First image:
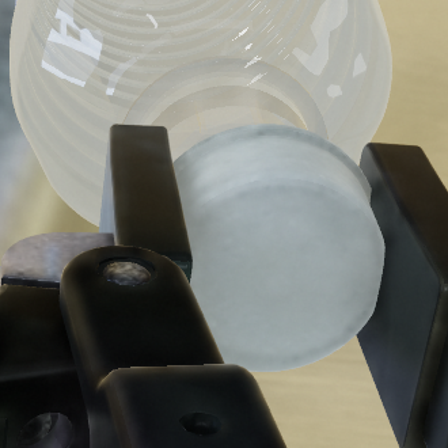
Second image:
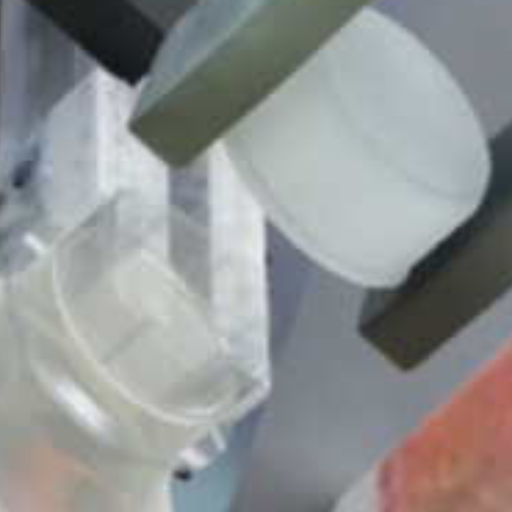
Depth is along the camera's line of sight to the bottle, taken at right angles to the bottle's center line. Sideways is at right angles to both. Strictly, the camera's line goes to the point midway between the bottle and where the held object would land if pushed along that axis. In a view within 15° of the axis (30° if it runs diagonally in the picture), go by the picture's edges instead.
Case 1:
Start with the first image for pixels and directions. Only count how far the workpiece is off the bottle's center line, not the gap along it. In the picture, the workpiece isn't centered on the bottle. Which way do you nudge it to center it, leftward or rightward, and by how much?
Leftward, 2.0 mm

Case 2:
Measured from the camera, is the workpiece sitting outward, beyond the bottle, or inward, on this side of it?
Inward

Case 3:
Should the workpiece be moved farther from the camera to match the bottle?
Yes
